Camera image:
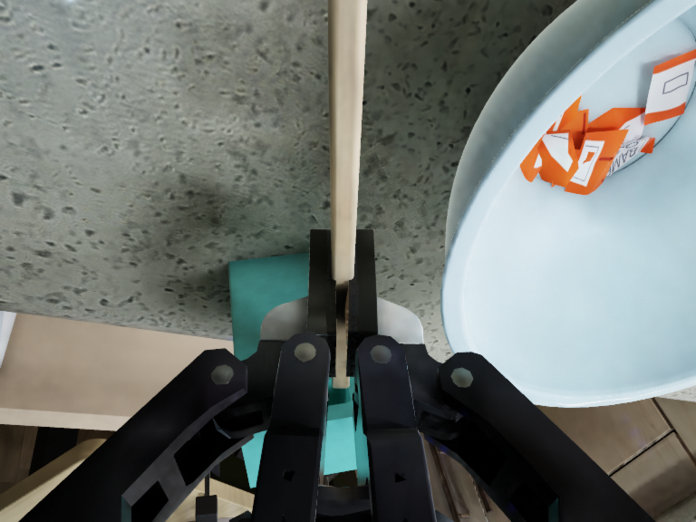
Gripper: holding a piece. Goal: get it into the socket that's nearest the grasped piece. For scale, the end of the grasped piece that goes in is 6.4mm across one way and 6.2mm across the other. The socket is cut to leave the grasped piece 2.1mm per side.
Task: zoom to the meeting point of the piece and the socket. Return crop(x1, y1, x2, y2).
crop(300, 300, 420, 420)
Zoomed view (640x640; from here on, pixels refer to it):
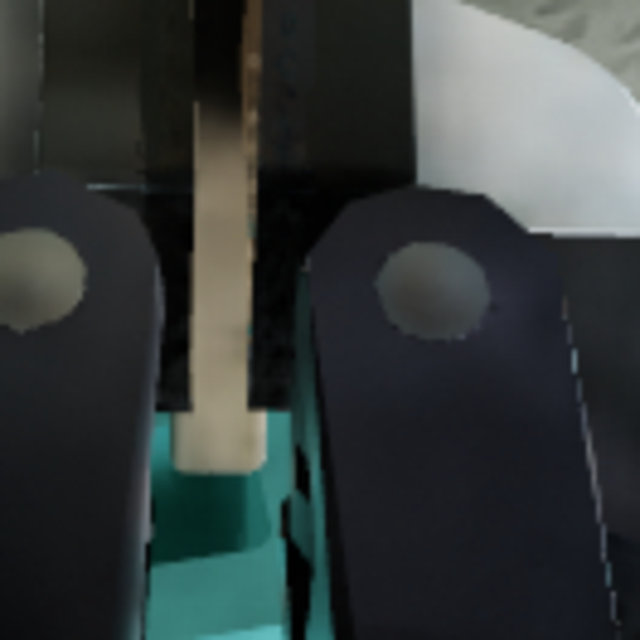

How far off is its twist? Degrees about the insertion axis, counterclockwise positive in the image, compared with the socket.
-10

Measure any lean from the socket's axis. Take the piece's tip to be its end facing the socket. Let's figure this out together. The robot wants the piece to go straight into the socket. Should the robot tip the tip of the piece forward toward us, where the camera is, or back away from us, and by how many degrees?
Forward toward us, 7 degrees.

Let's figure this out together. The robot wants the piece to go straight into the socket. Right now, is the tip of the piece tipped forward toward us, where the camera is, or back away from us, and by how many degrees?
Back away from us, 7 degrees.

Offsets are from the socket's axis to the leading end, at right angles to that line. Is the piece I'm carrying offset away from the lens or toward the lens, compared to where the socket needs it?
It's offset away from the lens.

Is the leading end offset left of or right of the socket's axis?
right

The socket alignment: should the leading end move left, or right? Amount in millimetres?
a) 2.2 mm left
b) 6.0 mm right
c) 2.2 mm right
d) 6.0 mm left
a

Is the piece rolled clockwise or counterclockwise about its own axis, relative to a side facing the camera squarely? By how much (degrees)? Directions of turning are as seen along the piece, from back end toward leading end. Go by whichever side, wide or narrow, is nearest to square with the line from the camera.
2° counterclockwise

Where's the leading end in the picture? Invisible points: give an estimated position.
(217, 432)

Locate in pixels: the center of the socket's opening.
(183, 490)

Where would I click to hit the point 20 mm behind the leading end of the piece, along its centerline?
(220, 280)

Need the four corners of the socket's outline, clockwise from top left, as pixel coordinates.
(93, 436), (245, 413), (275, 546), (118, 571)

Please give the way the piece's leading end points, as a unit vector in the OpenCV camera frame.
[-0.02, 0.63, 0.78]

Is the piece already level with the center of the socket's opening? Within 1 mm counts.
no

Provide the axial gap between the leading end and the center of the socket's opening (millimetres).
4.6

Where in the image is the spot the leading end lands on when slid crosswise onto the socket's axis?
(184, 451)

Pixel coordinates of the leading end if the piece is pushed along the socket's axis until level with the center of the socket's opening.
(215, 471)
